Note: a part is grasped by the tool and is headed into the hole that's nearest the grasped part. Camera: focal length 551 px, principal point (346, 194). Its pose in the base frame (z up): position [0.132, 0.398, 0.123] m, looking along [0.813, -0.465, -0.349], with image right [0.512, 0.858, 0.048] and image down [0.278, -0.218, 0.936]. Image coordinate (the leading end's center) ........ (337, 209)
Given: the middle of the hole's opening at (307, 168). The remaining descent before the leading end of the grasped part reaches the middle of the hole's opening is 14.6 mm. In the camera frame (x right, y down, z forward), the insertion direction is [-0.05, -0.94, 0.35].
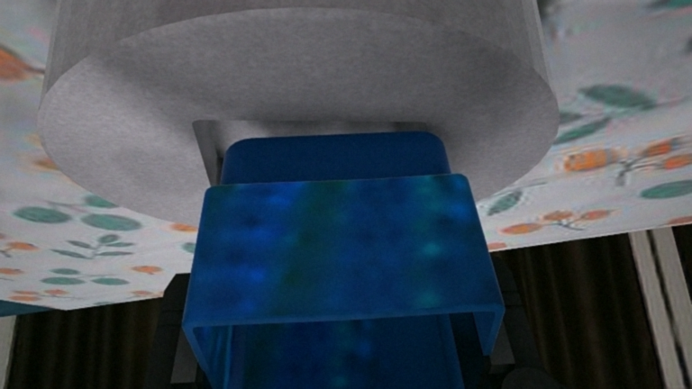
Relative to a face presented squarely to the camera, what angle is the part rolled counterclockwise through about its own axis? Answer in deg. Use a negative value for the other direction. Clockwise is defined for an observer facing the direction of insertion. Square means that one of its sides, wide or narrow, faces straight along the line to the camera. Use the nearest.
-0.5

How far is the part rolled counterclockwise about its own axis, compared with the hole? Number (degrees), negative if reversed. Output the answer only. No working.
6.2

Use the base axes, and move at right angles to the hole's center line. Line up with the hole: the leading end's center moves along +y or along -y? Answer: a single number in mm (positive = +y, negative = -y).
-8.5

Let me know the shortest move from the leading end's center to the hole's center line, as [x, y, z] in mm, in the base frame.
[-2.1, -8.5, 0.0]

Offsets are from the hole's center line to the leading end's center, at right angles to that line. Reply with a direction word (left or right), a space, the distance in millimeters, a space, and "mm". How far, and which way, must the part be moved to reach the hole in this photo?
left 8.3 mm

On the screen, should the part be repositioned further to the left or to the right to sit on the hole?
It should be repositioned further to the left.

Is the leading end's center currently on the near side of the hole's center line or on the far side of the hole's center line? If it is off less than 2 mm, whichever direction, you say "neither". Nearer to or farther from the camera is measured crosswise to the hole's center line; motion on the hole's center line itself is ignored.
near side

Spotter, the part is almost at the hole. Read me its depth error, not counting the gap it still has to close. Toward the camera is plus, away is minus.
+2.8 mm

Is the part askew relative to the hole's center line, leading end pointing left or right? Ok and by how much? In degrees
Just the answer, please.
right, 0.3°

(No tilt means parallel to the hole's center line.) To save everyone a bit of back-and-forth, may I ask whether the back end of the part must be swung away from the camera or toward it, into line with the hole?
Away

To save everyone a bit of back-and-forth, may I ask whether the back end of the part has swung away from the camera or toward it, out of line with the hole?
Toward

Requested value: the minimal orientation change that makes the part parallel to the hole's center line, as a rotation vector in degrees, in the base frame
[12, 19, 0]

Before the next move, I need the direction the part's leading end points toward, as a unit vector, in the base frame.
[0.33, -0.20, -0.92]
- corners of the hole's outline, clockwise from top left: (189, 119), (431, 122), (387, 202), (215, 203)
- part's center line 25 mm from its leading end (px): (341, 281)
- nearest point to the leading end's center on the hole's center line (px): (309, 213)
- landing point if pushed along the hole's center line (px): (335, 164)
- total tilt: 22.6°
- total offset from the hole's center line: 8.7 mm
